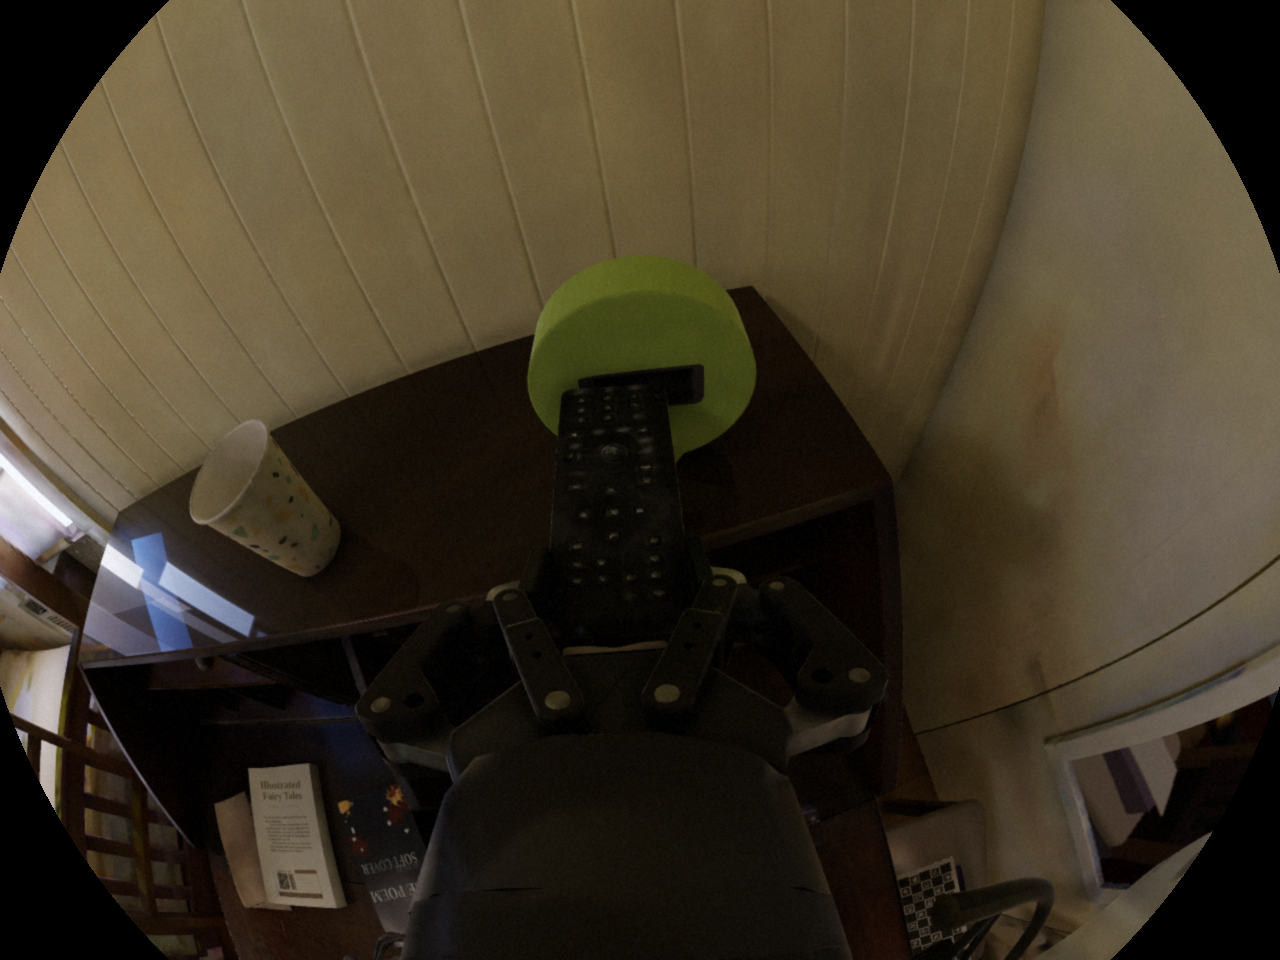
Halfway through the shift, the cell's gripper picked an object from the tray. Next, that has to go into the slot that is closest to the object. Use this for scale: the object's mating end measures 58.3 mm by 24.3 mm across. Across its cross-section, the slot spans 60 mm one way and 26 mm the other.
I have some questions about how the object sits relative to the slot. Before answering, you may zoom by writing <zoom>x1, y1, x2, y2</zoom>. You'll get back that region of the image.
<zoom>410, 310, 850, 750</zoom>
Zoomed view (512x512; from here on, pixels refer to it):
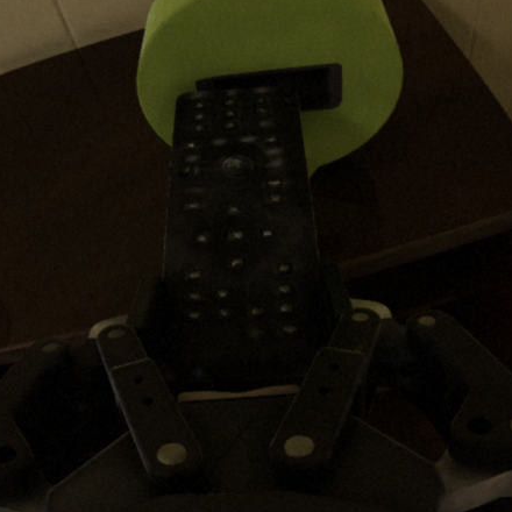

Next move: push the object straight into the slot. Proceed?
Not yet. Twist the object 4° anticlockwise, as seen from its tail end. Shift the object 17 mm to the right and 3 mm nearer to the camera. Then push it straight in.
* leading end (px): (237, 104)
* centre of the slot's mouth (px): (271, 93)
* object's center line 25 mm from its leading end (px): (238, 141)
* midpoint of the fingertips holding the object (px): (241, 286)
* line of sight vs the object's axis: 43°
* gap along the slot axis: 4 mm
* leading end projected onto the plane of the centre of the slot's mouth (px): (237, 98)
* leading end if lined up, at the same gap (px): (271, 99)
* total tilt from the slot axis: 1°
